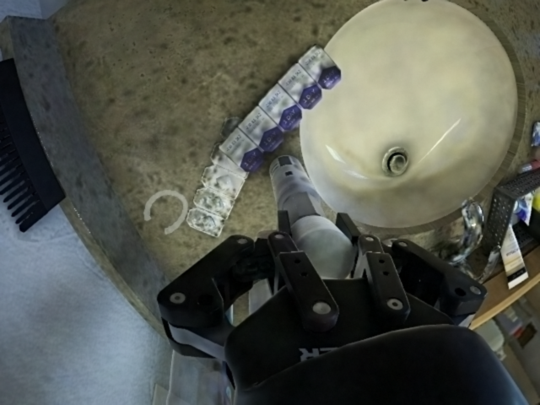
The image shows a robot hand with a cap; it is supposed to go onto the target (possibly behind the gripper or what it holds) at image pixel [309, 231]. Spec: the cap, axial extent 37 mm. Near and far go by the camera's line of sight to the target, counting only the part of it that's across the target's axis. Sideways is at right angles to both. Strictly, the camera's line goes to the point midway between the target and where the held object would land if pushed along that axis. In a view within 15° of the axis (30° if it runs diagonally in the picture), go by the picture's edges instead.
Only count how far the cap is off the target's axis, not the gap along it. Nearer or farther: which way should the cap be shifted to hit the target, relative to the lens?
Farther
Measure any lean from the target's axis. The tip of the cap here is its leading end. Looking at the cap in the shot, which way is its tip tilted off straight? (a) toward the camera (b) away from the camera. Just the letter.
b
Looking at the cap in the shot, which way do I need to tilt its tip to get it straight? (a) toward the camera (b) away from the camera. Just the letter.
a
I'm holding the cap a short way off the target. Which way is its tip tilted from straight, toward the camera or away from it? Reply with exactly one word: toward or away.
away
